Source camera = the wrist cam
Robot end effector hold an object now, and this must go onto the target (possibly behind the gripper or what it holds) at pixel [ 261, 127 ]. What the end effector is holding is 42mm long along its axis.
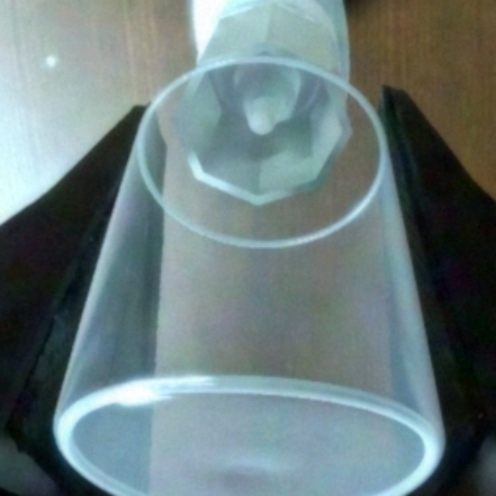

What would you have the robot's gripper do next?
Tilt the object's rear end 2.2° left and 12.7° toward the camera, pivoting on its leading end. Then slide it straight on.

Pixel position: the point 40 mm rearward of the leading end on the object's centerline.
(248, 456)

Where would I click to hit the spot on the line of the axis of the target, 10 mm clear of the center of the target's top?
(257, 157)

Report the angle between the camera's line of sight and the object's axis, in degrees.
39.0°

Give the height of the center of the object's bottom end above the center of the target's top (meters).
0.0116 m

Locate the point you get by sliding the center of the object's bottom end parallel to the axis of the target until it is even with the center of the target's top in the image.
(265, 125)
